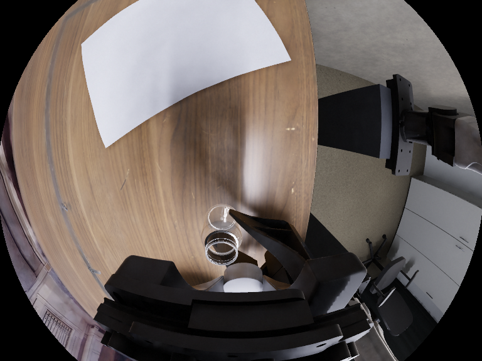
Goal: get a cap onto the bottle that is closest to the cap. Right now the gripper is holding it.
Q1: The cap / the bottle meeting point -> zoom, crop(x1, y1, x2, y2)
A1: crop(160, 220, 270, 330)
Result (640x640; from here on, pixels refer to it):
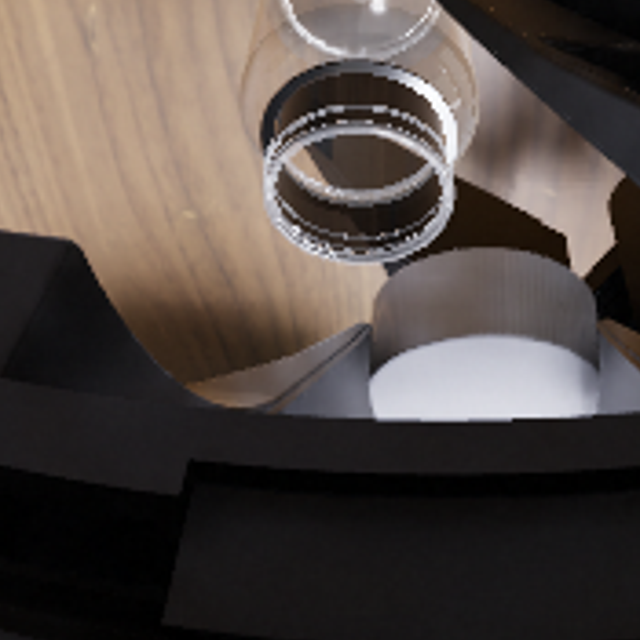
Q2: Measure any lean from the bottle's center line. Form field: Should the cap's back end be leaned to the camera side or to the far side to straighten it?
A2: The back end should be leaned 5° to the camera side.
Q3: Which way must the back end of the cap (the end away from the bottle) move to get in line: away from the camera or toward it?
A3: Toward it
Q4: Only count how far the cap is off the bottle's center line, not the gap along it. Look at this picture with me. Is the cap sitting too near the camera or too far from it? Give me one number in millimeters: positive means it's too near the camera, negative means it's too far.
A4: -14.7 mm
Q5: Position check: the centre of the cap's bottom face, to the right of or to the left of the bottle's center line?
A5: Right
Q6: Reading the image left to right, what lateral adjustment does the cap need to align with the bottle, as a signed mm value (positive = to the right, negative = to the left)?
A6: -20.2 mm
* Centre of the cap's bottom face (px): (488, 315)
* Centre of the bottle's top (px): (358, 201)
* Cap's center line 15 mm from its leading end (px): (490, 387)
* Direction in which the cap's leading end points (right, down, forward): [-0.01, -0.36, 0.93]
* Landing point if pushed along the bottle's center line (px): (478, 252)
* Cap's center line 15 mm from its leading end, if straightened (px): (498, 382)
